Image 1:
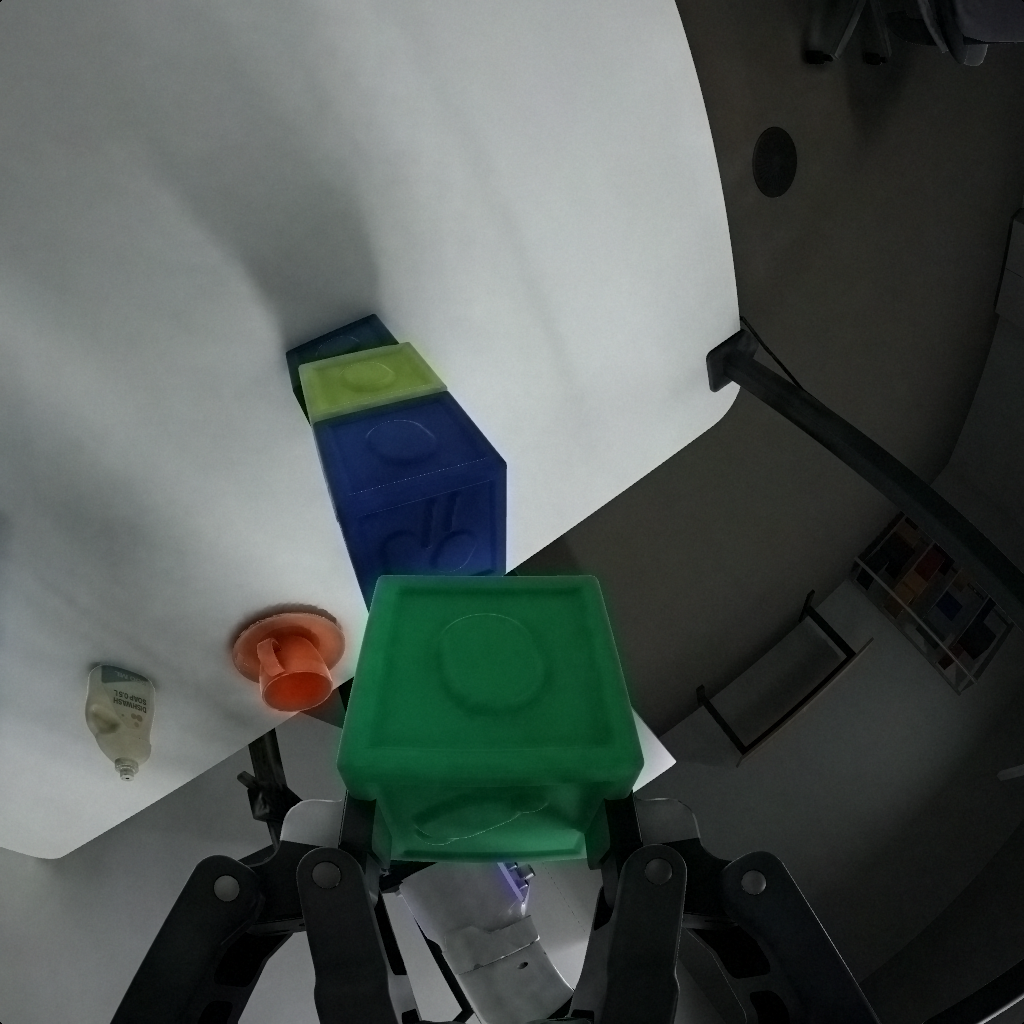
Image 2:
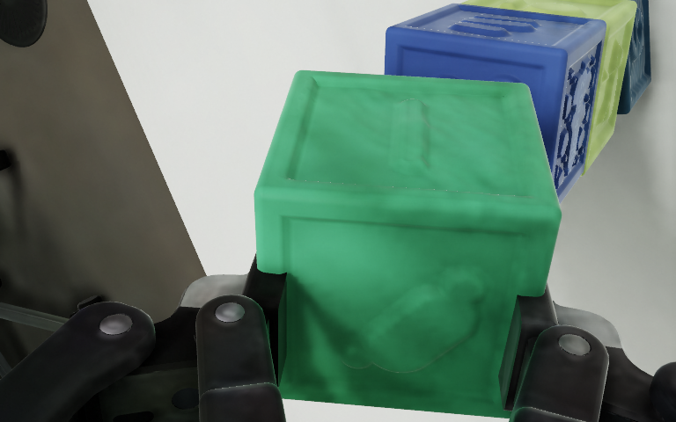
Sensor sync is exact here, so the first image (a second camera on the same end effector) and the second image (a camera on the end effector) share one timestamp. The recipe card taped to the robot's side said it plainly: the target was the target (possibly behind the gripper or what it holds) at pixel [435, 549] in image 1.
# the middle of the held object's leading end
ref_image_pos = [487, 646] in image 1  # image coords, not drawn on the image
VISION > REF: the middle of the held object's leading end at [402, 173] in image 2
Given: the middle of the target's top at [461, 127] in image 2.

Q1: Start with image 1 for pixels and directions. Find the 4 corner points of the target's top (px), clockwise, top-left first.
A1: [339, 512], [510, 462], [507, 576], [371, 623]
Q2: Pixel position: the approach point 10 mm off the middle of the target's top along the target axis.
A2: [446, 570]
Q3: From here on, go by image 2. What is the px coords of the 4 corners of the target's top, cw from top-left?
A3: [383, 26], [567, 50], [540, 229], [376, 190]
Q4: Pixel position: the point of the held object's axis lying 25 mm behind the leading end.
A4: [400, 230]
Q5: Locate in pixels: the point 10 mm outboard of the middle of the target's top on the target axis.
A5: [449, 137]
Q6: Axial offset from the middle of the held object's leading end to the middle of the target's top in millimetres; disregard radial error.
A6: 41.2 mm
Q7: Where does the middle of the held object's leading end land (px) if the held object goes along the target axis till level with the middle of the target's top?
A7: [462, 127]
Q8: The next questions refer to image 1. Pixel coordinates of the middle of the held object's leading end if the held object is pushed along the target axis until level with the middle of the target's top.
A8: [434, 549]
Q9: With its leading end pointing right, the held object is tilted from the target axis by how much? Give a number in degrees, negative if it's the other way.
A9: 21
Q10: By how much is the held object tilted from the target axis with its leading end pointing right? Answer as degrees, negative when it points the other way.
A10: 21
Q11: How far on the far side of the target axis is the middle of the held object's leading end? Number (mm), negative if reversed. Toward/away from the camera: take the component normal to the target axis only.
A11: 0.0
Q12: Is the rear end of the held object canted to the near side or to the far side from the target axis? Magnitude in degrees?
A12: 16° to the near side
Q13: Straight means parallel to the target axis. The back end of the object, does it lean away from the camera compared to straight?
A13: No
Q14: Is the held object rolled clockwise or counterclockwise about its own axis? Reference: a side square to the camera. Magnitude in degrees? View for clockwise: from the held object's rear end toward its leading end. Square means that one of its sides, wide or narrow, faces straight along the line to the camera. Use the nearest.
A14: 0°
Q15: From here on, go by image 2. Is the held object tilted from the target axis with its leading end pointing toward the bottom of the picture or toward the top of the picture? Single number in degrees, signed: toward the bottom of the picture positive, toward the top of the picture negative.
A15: -9
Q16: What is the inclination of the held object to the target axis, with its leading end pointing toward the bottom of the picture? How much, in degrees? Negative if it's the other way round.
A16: -9
